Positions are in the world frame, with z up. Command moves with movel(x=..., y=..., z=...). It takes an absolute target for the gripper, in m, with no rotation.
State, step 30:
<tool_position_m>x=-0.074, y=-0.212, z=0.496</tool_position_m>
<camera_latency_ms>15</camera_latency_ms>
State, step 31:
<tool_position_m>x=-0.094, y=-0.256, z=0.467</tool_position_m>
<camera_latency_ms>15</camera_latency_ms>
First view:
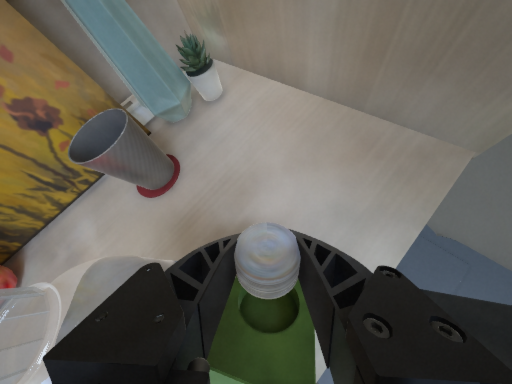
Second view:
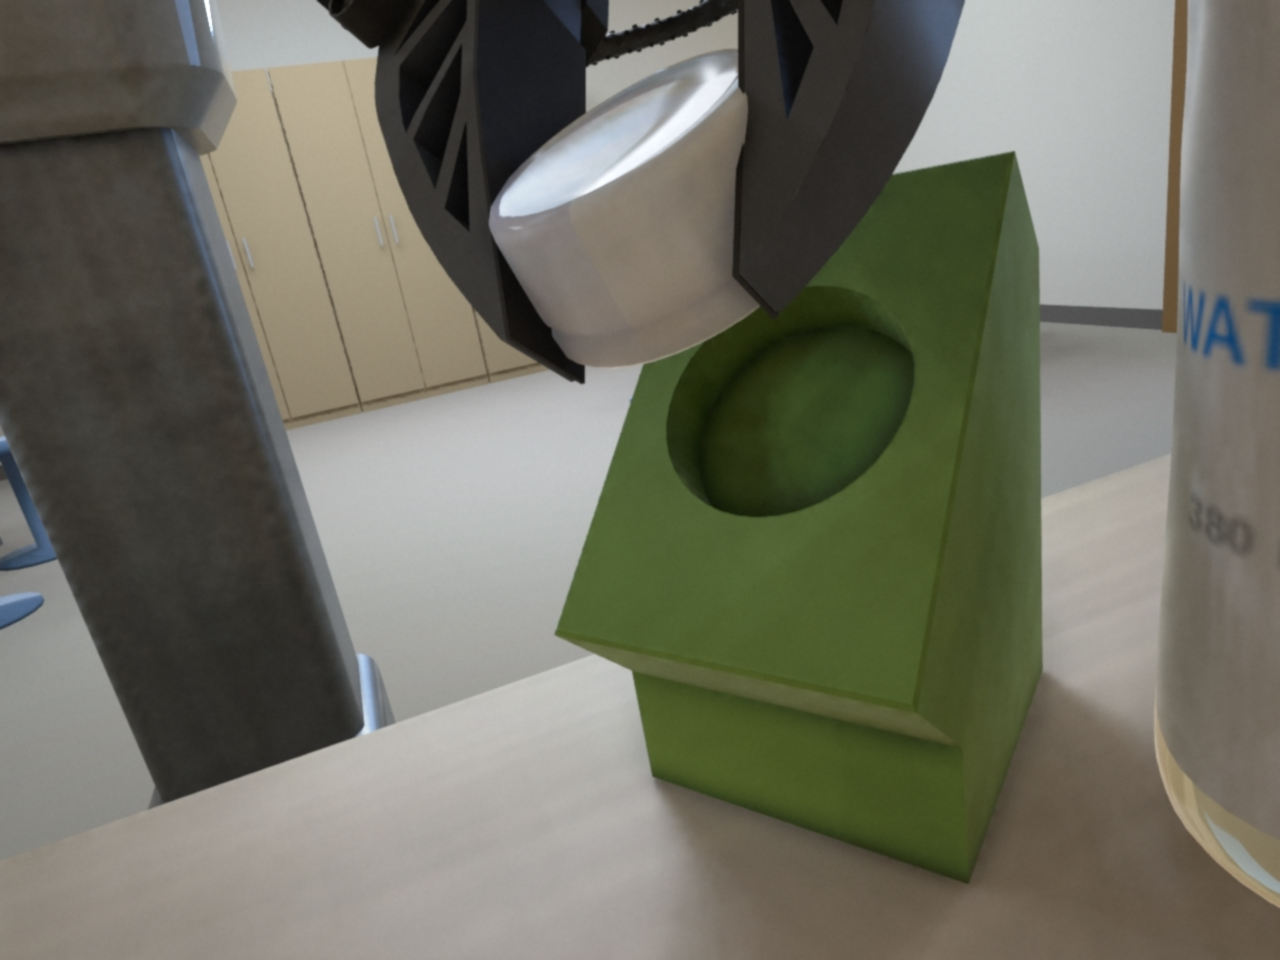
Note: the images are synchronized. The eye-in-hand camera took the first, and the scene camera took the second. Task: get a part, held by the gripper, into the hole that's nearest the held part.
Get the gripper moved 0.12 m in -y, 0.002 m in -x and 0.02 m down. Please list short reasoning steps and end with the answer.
Now at x=-0.094, y=-0.256, z=0.467
Move by x=-0.002, y=-0.120, z=-0.020
x: -0.094 - 0.002 = -0.096
y: -0.256 - 0.120 = -0.376
z: 0.467 - 0.020 = 0.447
Answer: movel(x=-0.096, y=-0.376, z=0.447)
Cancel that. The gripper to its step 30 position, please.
movel(x=-0.074, y=-0.212, z=0.496)
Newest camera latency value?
15 ms
